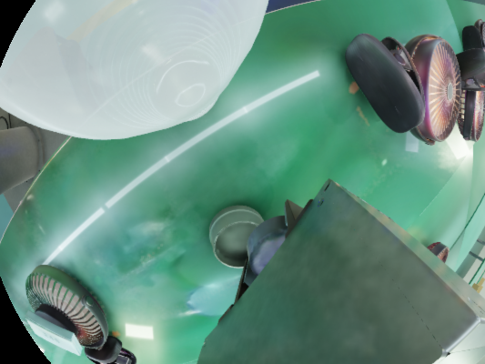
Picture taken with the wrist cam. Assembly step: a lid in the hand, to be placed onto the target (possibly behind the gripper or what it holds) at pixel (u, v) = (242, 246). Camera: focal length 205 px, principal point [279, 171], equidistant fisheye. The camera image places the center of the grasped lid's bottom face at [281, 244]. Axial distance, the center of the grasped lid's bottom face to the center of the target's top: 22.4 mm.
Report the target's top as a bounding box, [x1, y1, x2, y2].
[212, 220, 270, 268]

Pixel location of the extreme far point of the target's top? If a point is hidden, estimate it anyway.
[252, 265]

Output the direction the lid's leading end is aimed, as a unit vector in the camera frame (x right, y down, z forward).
[-0.23, -0.31, 0.92]

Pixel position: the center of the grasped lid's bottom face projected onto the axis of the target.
[247, 260]

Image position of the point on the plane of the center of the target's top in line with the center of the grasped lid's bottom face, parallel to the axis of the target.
[273, 232]

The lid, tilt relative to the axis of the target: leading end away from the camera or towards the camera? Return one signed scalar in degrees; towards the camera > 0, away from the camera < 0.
0
